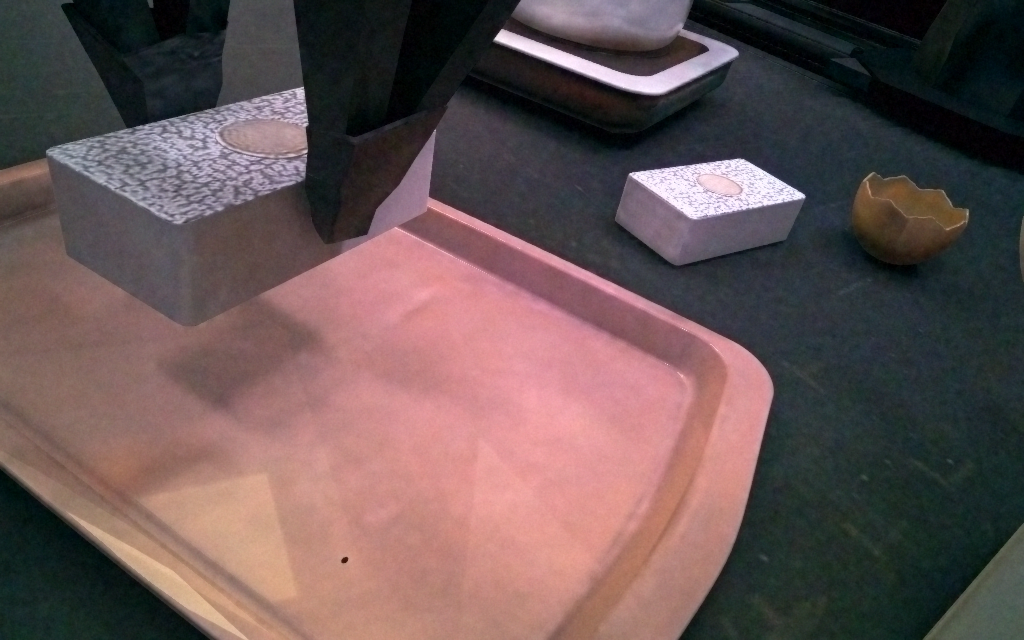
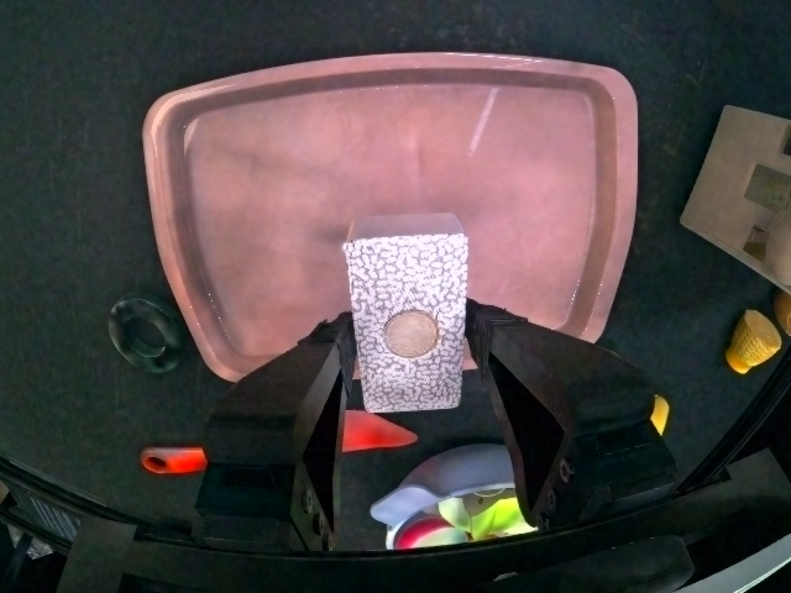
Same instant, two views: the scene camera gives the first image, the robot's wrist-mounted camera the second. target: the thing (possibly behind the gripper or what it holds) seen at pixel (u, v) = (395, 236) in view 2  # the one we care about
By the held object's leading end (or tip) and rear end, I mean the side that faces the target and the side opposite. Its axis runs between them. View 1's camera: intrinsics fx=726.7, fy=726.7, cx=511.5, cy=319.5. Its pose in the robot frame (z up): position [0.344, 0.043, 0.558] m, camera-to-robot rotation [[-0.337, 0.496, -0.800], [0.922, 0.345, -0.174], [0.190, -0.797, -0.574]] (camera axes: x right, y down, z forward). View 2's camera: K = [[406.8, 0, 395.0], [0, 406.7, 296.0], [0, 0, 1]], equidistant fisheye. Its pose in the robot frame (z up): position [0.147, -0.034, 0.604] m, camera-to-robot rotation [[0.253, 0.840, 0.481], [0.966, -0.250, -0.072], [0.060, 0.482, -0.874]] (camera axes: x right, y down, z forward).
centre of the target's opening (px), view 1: [310, 310]
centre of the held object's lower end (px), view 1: [269, 228]
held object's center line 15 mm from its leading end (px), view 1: [267, 165]
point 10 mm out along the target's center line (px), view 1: [311, 278]
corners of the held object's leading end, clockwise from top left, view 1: [60, 252], [322, 160], [431, 210], [188, 332]
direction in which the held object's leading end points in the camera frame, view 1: [-0.17, 0.81, 0.56]
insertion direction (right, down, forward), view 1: [-0.19, 0.80, 0.57]
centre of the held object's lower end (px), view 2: [407, 304]
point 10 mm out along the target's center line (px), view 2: [396, 245]
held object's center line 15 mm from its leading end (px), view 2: [409, 326]
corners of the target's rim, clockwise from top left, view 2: [144, 113], [621, 85], [585, 343], [213, 372]
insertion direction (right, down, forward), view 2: [-0.06, -0.48, 0.87]
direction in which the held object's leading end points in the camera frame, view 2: [-0.03, -0.48, 0.87]
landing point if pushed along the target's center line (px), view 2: [401, 269]
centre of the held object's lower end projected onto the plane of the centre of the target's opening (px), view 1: [269, 339]
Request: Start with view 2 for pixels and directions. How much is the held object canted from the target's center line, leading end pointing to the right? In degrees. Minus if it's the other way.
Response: 2
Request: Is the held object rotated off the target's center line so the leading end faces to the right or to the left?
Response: right
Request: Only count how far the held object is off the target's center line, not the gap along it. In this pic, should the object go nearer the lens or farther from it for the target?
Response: Nearer
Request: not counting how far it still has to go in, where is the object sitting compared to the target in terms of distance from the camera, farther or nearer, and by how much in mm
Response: farther, 15.8 mm
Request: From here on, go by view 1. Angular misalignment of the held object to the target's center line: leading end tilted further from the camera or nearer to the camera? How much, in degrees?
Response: 1° nearer
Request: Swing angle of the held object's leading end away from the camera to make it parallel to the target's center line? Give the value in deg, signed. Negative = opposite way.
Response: 1
